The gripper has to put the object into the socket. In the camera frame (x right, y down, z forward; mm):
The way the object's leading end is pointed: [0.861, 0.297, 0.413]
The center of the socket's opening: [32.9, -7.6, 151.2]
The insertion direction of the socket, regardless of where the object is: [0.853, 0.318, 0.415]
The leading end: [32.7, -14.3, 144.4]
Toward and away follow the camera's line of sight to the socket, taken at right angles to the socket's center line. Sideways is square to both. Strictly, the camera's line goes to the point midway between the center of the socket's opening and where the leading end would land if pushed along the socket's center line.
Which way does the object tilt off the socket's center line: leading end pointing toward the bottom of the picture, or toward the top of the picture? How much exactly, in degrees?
up, 1°
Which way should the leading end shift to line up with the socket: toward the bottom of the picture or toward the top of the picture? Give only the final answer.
down
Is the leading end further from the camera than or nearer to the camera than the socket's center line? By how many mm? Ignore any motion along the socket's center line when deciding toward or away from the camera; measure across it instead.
nearer, 4.0 mm
